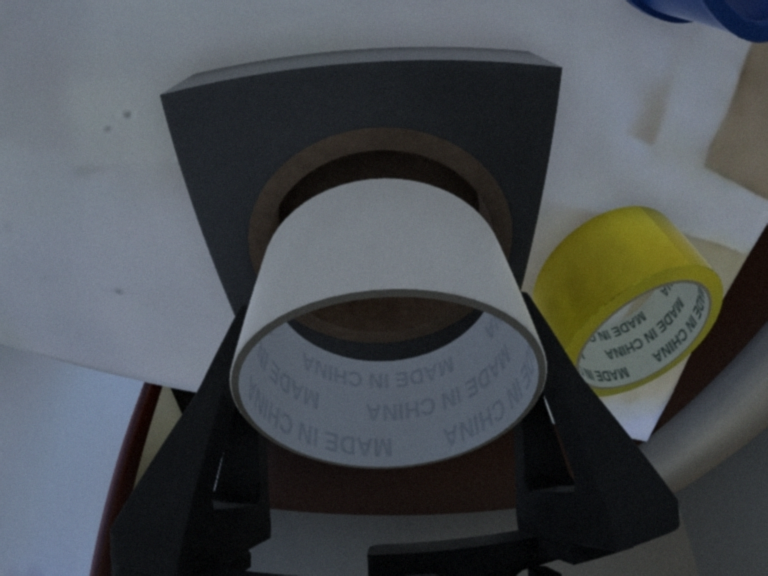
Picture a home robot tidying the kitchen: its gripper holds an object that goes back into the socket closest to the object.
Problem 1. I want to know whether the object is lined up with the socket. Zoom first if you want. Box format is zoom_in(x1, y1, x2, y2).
zoom_in(170, 70, 640, 540)
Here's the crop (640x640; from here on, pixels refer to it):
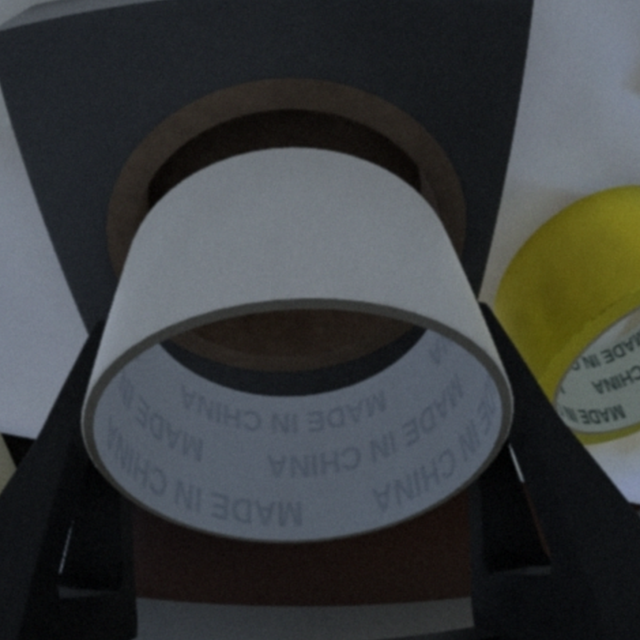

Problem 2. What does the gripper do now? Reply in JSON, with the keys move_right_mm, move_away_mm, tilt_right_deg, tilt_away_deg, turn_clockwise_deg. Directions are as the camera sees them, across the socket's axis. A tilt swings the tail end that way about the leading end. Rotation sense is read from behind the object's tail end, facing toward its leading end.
{"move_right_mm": 0.0, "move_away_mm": -0.6, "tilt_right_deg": 0, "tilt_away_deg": 1, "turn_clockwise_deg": 0}

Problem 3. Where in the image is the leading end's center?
(291, 299)

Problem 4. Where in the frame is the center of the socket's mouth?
(288, 253)

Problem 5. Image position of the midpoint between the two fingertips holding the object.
(292, 321)

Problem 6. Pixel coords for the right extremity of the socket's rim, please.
(438, 245)

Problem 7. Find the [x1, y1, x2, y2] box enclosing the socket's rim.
[134, 110, 439, 356]

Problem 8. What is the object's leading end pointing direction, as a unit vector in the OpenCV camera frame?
[-0.04, -0.66, 0.75]

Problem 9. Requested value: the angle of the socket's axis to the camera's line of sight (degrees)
38 degrees

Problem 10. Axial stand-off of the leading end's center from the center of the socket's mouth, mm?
17.2 mm

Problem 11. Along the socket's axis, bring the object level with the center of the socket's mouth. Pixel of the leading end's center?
(288, 255)

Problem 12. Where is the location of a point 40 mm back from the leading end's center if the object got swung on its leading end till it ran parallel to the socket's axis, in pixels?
(300, 439)

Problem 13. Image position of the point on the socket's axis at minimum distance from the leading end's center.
(291, 297)
